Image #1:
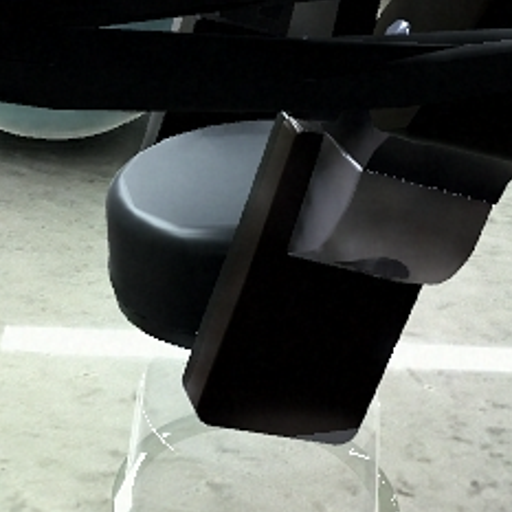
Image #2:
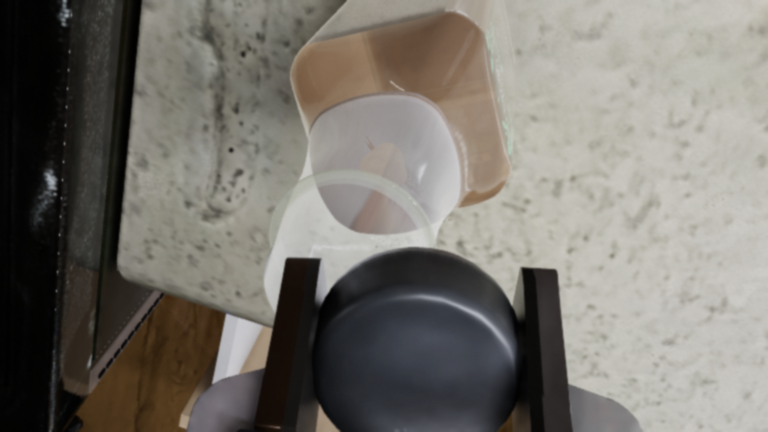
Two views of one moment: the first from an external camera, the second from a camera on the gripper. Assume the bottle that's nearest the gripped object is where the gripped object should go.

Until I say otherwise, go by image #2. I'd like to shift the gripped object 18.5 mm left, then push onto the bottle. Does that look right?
No. Swing the gripped object's tail end 4° left and 7° farther from the camera, pivoting on its leading end. Then make that move, and guide it straight on.
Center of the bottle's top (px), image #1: (257,392)
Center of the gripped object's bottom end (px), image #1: (256,278)
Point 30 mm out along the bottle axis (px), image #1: (274,185)
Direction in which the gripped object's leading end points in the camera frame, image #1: [0.12, 0.86, 0.50]
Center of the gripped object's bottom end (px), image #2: (417,334)
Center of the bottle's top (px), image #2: (334,291)
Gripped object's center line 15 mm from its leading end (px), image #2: (414,379)
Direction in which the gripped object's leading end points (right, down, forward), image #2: [0.07, -0.39, 0.92]
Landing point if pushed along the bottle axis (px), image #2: (420,319)
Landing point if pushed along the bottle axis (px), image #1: (254,309)
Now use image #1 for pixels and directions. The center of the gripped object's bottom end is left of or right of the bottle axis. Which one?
Left
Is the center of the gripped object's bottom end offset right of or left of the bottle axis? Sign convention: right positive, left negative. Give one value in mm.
-1.3
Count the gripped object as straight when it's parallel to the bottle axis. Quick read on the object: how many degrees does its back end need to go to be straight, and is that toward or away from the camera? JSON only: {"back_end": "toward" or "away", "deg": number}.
{"back_end": "toward", "deg": 3}
